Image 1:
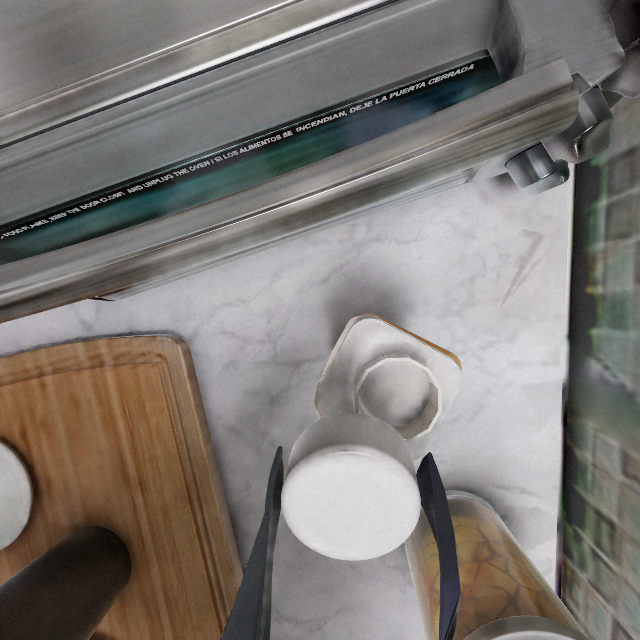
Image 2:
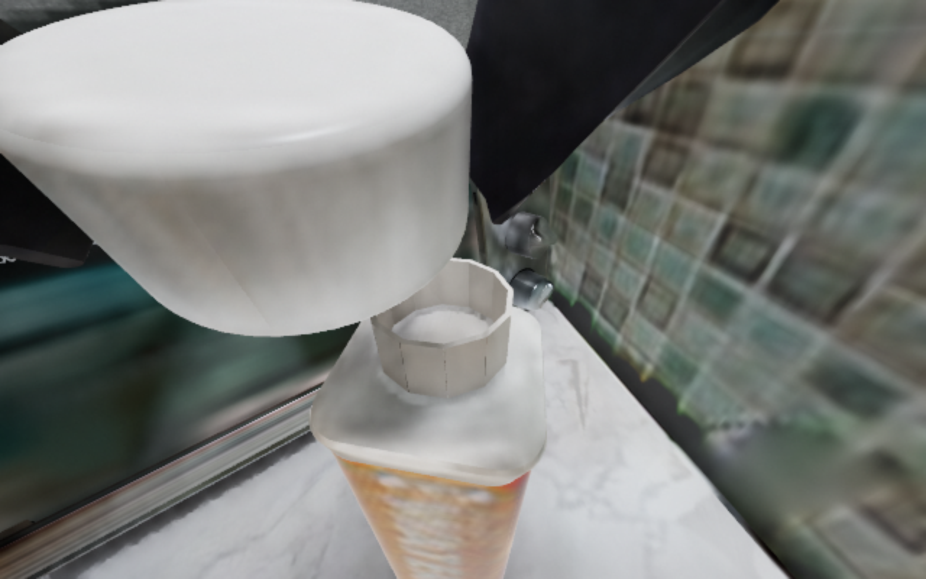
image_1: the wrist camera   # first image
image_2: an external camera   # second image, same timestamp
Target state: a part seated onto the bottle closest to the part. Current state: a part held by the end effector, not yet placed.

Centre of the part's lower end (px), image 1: (350,464)
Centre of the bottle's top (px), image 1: (398,400)
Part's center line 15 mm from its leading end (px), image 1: (350,497)
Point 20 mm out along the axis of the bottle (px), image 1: (405,414)
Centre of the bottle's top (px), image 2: (441,294)
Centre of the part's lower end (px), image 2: (322,213)
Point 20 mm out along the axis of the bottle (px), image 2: (436,221)
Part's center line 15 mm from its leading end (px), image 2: (283,102)
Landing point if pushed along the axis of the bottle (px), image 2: (364,357)
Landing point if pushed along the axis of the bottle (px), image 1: (349,434)
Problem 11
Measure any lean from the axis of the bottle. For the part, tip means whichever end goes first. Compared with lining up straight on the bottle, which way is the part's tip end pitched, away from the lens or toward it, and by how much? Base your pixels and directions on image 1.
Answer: Toward the lens, 15°
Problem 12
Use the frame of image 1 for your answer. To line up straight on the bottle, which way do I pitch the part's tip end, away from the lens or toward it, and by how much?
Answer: Away from the lens, 15°
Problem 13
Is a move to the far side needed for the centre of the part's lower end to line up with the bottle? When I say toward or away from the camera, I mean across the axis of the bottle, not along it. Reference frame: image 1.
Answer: No
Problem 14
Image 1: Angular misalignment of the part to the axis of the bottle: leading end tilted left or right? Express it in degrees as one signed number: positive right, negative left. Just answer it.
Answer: 4
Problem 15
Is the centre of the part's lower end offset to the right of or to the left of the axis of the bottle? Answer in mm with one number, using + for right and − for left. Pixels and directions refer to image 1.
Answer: -23.3
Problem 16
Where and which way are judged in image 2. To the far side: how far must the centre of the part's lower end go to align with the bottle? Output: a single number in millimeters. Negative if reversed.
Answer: 16.5
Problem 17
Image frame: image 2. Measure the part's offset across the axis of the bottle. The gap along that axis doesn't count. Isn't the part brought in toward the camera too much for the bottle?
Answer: Yes
